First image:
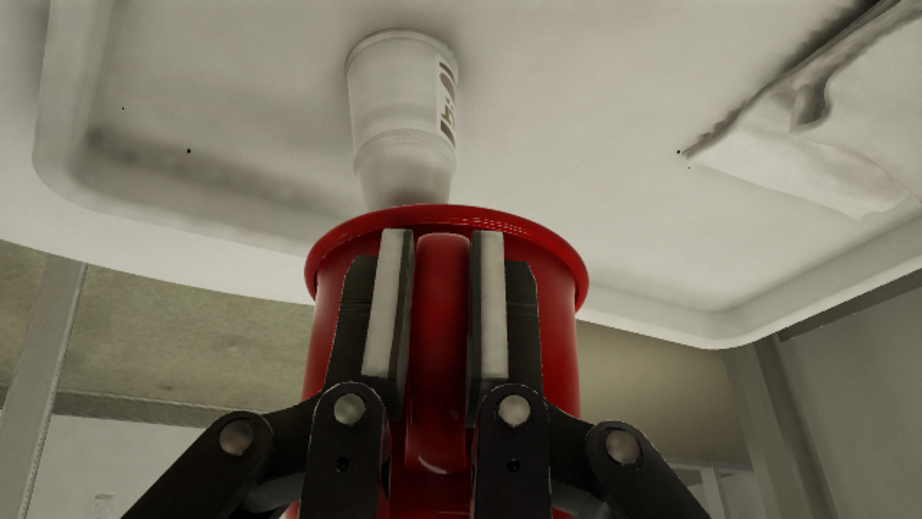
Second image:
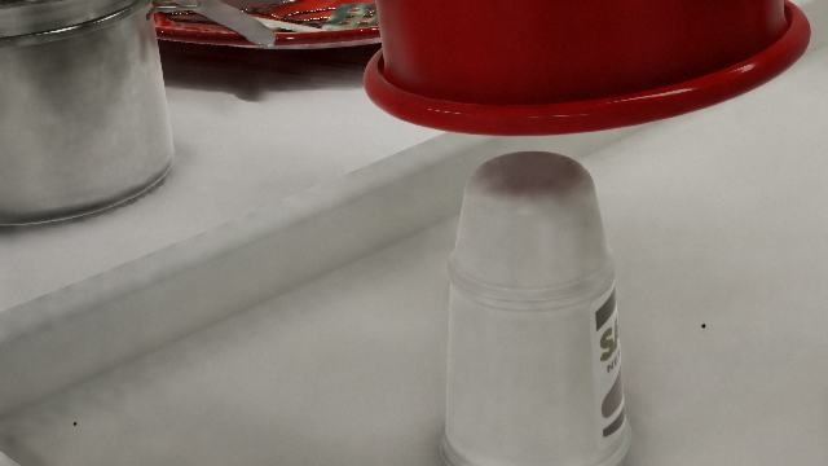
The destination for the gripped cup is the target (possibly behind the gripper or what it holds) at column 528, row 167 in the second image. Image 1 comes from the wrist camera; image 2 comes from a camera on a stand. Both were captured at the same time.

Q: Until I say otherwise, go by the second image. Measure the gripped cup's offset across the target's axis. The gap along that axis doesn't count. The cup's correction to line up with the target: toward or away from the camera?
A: Away

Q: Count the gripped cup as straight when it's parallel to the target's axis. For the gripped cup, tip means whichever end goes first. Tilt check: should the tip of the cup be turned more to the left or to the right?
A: left

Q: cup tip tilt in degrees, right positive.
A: 5

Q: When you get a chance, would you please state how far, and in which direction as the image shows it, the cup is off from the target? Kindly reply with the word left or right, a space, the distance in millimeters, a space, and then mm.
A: right 12.1 mm

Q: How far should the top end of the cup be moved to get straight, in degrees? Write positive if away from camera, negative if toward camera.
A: -2°
